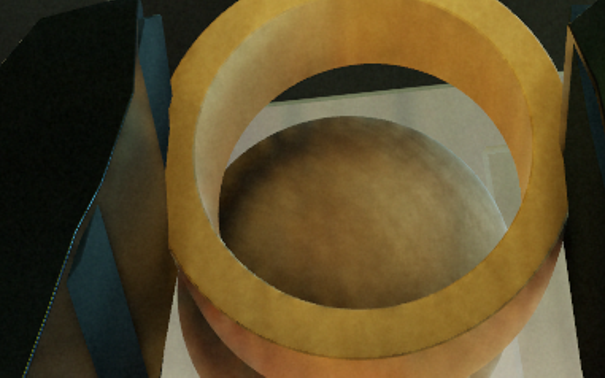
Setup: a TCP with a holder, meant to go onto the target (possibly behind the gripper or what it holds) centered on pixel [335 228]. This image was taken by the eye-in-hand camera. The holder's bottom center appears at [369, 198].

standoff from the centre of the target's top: 7.8 mm
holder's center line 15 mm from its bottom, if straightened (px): [364, 147]
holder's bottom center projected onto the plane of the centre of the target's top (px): [371, 221]
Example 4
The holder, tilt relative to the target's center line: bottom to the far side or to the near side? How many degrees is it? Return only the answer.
near side, 4 degrees
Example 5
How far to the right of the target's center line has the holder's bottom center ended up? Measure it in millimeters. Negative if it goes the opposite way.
4.2
